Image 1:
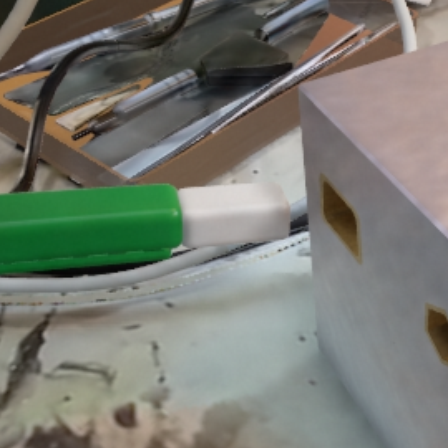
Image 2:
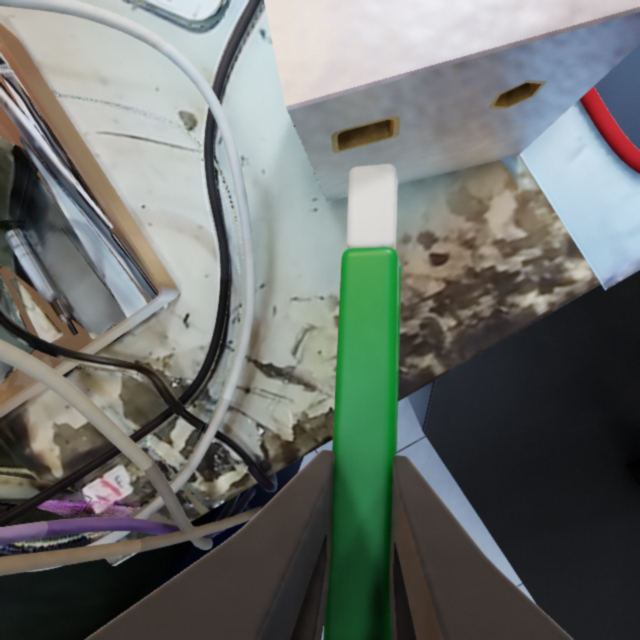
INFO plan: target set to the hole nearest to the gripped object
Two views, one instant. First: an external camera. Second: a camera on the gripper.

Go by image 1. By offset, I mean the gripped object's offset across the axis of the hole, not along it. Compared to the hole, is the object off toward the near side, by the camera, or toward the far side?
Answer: Toward the near side, 3 mm.
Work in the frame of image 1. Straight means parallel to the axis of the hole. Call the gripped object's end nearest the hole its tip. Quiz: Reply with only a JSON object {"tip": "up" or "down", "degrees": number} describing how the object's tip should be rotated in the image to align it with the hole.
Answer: {"tip": "up", "degrees": 14}
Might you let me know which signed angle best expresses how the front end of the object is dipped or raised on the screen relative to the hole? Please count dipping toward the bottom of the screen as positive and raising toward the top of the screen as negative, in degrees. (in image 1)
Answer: +14°
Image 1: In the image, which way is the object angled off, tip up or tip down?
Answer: Tip down
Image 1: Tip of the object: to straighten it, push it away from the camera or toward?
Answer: Away
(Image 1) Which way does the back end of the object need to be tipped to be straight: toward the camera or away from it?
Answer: The back end needs to be tipped toward the camera.
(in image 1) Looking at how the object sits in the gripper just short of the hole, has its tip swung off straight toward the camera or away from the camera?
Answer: Its tip has swung 5° toward the camera.
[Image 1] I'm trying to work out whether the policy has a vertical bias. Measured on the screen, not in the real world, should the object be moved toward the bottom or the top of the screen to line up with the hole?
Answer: Bottom
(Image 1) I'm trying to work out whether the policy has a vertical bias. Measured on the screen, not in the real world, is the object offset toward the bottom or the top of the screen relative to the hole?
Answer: Top
